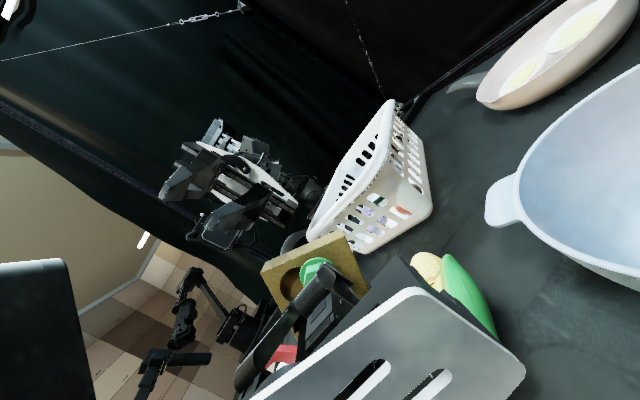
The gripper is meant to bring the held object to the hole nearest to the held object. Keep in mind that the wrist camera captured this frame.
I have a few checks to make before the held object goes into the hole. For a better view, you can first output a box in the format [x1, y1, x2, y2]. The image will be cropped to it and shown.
[250, 190, 380, 320]
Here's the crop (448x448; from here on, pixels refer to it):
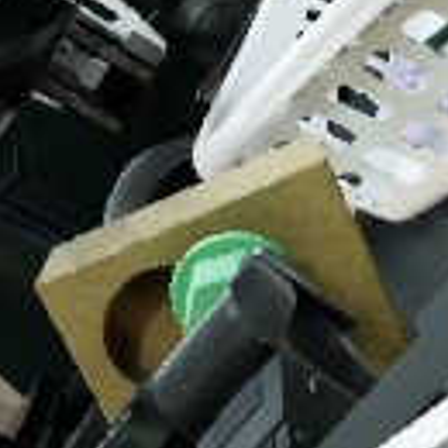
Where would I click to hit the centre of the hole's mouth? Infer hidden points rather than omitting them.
(172, 331)
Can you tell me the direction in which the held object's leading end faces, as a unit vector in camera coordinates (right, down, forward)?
[0.00, -0.24, 0.97]
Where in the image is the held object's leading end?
(236, 289)
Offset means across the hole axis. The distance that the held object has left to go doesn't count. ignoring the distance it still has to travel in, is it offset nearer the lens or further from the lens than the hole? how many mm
nearer the lens, 15.9 mm
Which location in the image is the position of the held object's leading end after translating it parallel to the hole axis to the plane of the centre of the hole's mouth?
(235, 280)
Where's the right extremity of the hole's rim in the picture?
(242, 333)
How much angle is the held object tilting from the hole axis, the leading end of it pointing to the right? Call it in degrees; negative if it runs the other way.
+1
